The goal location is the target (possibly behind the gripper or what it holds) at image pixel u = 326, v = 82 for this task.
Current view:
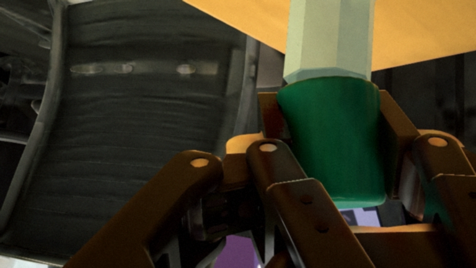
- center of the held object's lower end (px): (326, 91)
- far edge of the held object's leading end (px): (325, 106)
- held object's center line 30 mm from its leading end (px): (330, 180)
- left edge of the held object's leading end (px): (275, 94)
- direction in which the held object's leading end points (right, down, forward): [-0.01, -0.97, 0.23]
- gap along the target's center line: 2.3 mm
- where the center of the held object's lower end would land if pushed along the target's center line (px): (326, 85)
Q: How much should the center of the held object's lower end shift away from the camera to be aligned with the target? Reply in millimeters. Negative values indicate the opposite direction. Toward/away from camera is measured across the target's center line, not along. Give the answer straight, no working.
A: -2.6
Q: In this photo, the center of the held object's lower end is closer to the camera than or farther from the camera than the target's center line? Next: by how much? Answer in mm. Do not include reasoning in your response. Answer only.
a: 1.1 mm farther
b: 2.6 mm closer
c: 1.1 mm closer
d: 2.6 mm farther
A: d
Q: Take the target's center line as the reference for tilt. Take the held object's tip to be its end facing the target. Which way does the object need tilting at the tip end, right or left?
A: Right
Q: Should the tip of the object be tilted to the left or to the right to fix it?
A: The tip should be tilted to the right.
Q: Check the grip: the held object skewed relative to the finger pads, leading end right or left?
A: right
